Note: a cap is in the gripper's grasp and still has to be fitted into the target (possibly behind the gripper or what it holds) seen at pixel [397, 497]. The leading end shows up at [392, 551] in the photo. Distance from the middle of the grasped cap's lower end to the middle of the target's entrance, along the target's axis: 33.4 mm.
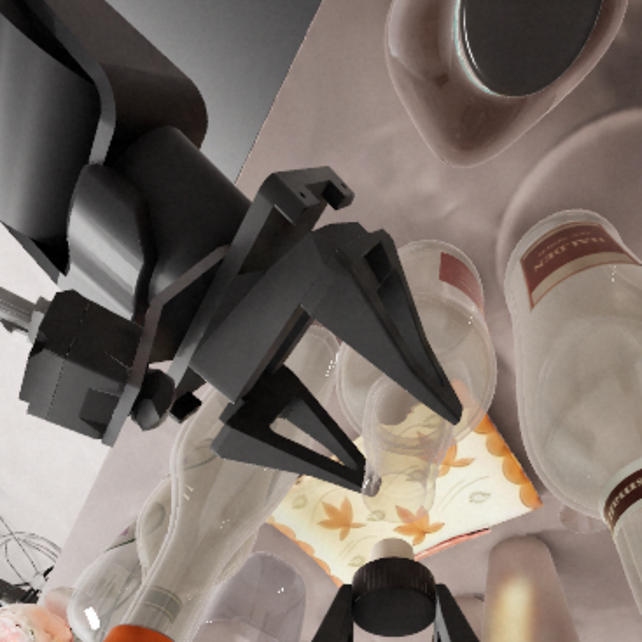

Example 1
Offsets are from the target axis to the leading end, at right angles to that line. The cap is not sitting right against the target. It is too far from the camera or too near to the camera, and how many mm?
Too near to the camera, by 3.0 mm.
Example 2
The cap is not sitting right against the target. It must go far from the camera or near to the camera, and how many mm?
Far from the camera, by 3.0 mm.
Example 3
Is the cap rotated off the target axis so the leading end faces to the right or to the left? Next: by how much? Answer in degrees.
left, 7°
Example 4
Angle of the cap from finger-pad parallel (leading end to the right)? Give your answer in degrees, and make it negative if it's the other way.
0
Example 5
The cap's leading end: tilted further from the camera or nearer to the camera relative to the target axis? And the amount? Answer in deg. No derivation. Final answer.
nearer, 1°
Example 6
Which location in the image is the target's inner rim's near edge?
[400, 474]
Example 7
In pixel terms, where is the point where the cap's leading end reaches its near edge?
[394, 536]
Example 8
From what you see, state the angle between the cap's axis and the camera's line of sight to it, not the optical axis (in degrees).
47°
